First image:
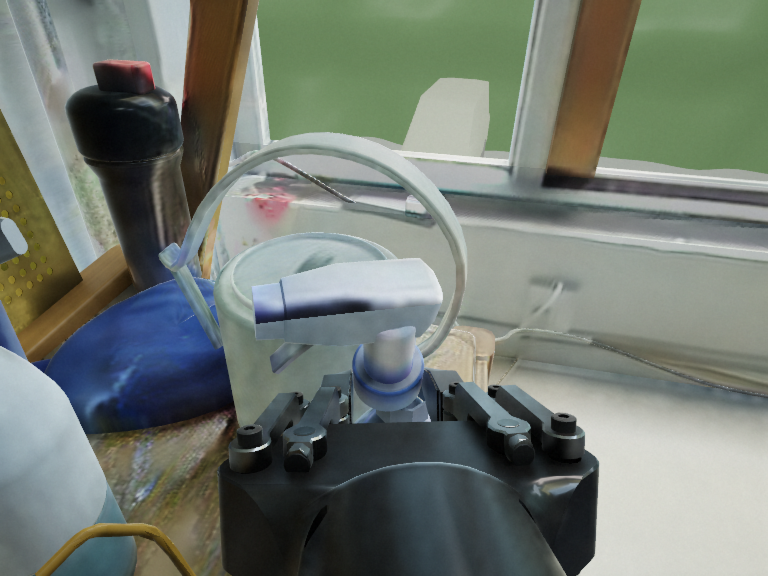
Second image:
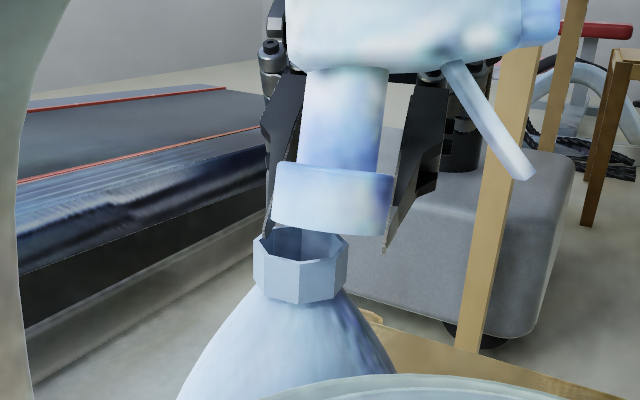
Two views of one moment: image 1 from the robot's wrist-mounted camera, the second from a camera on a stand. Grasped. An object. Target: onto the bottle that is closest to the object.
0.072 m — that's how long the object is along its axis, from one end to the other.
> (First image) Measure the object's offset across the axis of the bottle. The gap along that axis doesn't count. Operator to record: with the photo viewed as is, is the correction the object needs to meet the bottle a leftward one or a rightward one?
Rightward
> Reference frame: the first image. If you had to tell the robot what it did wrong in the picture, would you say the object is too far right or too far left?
I'd say it's too far left.
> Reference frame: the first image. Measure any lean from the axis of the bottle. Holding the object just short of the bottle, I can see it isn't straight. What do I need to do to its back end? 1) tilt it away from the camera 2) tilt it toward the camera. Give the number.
1
